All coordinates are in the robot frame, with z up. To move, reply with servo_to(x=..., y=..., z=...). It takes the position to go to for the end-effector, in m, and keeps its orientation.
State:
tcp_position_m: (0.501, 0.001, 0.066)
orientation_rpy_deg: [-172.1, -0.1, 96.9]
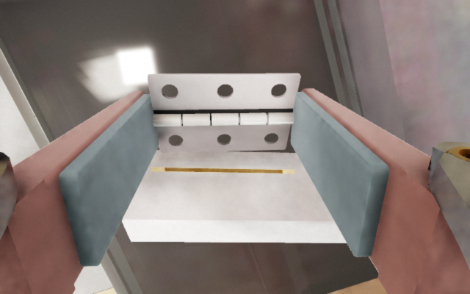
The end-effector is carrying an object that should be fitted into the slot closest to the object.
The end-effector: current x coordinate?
0.501

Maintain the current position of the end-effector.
servo_to(x=0.501, y=0.001, z=0.066)
